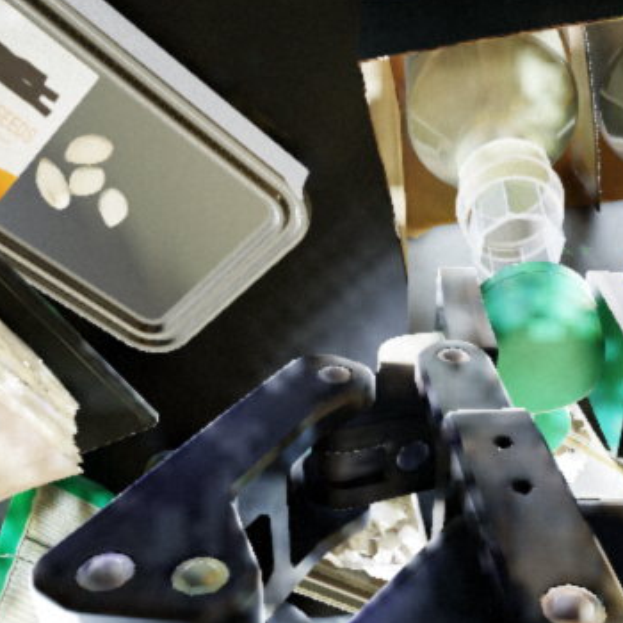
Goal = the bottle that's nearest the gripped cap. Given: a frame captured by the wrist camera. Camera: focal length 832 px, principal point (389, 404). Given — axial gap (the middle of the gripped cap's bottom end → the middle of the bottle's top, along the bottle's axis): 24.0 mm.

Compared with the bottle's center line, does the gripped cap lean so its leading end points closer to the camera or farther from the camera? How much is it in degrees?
Closer, 1°
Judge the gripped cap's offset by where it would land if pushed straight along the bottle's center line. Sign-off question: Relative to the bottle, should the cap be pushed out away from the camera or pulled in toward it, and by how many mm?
Out away from the camera, 2.3 mm
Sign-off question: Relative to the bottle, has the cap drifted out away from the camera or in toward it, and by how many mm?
In toward the camera, 2.3 mm
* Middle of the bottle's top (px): (518, 251)
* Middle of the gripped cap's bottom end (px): (529, 310)
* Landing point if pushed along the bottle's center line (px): (516, 242)
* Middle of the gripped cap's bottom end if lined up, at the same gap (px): (531, 319)
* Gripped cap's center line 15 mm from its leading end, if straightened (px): (539, 360)
